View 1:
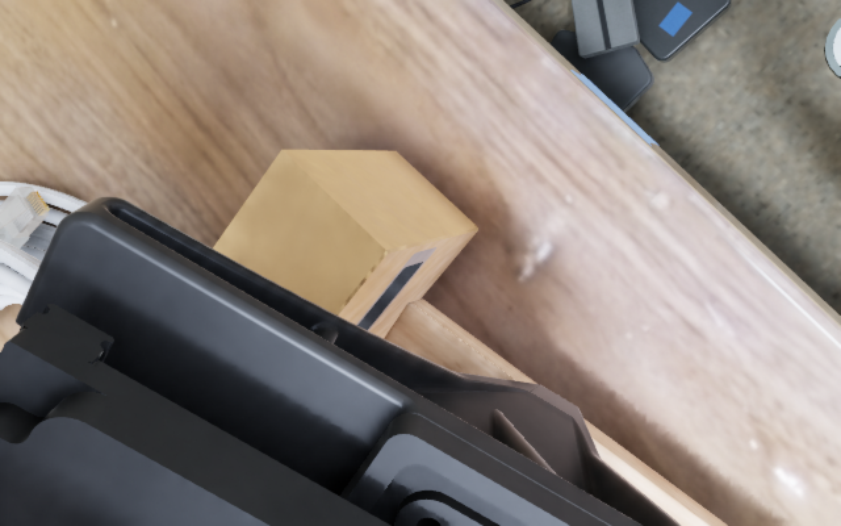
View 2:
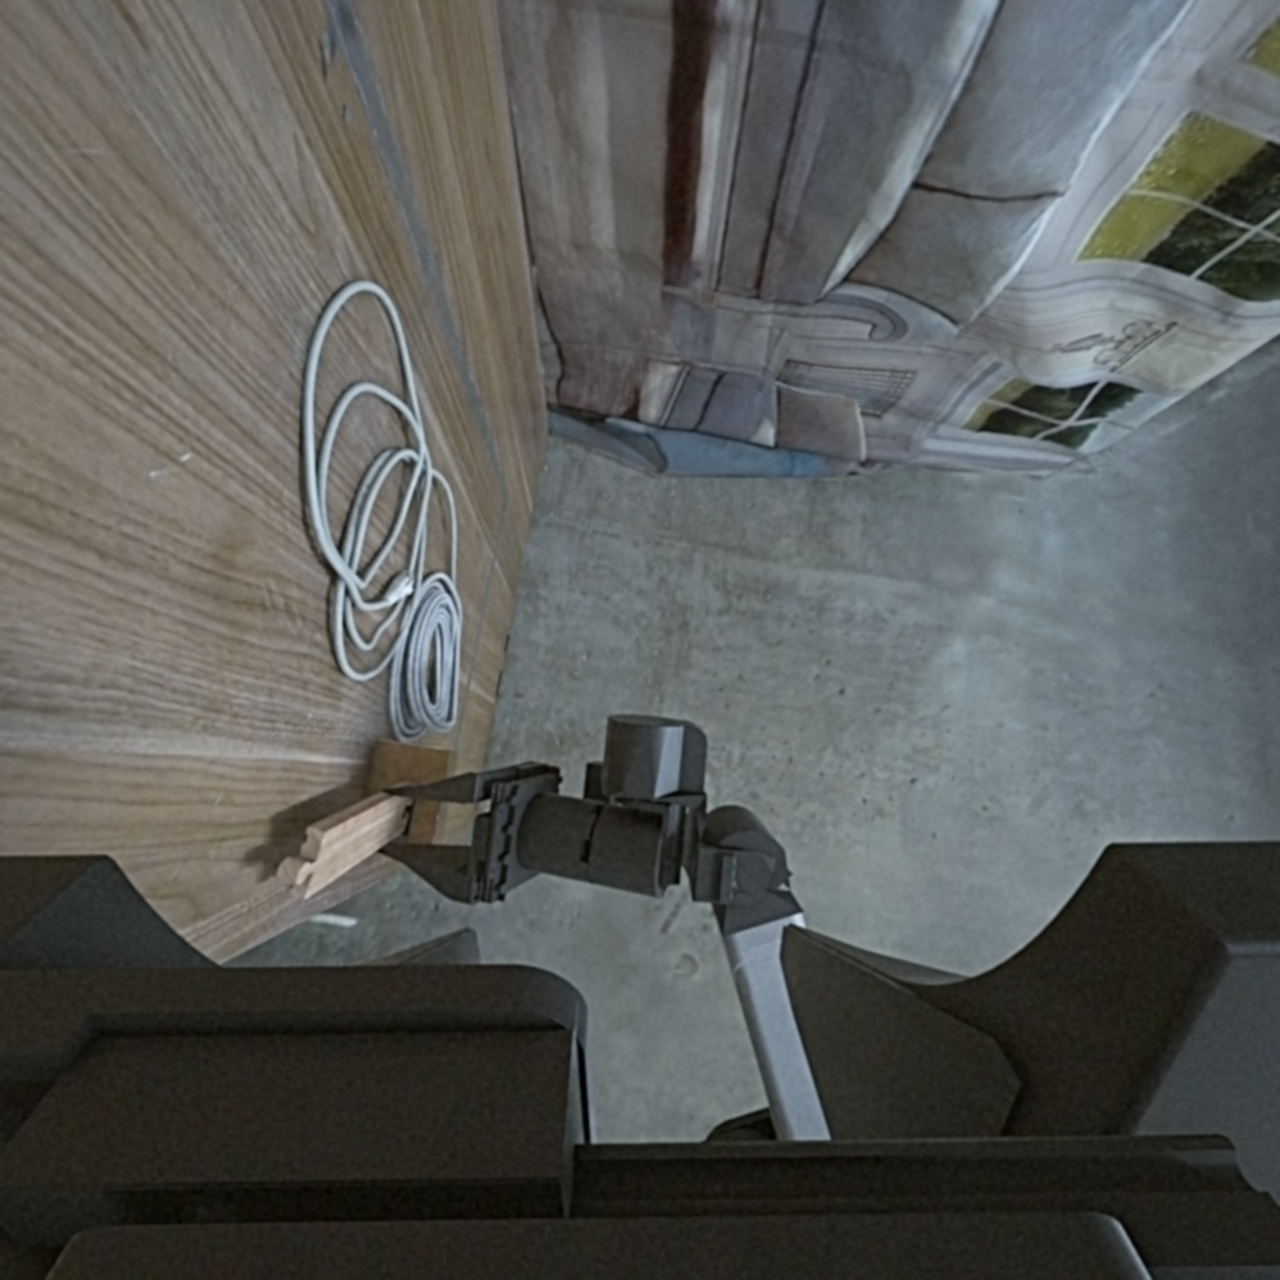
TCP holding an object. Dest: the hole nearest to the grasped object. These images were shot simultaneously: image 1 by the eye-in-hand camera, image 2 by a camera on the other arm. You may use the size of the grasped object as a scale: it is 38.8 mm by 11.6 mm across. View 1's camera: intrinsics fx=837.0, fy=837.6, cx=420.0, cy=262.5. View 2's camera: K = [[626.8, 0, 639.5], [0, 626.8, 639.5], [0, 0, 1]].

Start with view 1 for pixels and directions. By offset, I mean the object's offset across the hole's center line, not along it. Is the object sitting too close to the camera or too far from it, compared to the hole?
Too far
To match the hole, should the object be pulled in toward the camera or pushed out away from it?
Pulled in
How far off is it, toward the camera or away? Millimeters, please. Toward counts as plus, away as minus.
-2.1 mm
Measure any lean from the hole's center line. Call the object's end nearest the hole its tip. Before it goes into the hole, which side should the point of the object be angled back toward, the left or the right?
It should be angled back toward the right.
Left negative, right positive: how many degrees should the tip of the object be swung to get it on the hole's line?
7.4°
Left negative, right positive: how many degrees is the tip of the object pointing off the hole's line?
-7.4°
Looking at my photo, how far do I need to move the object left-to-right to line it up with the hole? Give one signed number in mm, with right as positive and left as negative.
+6.1 mm
